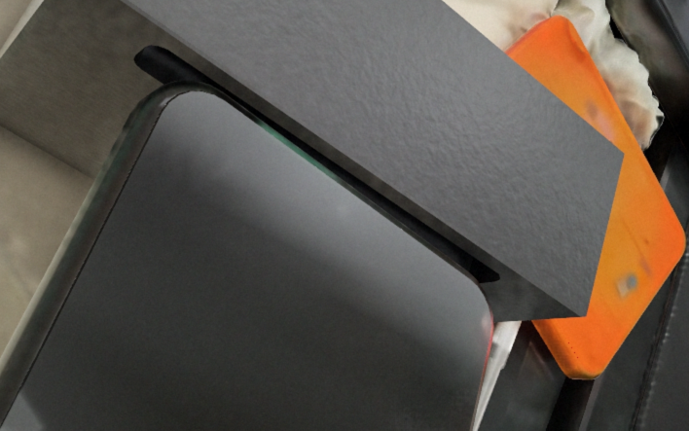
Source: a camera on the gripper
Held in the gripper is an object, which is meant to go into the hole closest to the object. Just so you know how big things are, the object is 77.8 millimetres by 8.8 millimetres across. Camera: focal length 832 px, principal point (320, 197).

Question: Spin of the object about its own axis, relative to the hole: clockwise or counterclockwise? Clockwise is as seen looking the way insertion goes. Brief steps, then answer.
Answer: Across its leading end, its midline runs from (187, 77) to (475, 286)
Matched to the hole, that would run from (183, 80) to (480, 285)
So it's rolled about 2° clockwise
Answer: Clockwise
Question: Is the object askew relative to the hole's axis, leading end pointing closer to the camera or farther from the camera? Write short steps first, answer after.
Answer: Leading end at (345, 192)
30 mm back along its center line: (291, 349)
If it were straight, that would be at (283, 352)
The difference has a component of 4.2 px closer to the camera
At about 1.46 px/mm, that's 4.2 / 1.46 = 2.9 mm
Its rear end leans asin(2.9 / 30) = 6° that way, so its leading end points farther from the camera
Answer: Farther
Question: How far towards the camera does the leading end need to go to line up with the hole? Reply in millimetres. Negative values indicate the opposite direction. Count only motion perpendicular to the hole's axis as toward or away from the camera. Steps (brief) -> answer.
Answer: Leading end at (345, 192), hole at (333, 179)
Gap along the axis ≈ 2.3 mm
Pushed straight in, it lands at (350, 181)
Its miss has a component of 4.4 px closer to the camera
Scale that way ≈ 2.43 px/mm
Offset = 4.4 / 2.43 = 1.8 mm
Answer: -1.8
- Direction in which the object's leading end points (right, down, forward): [0.30, -0.82, 0.49]
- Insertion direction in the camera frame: [0.34, -0.85, 0.40]
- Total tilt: 6°
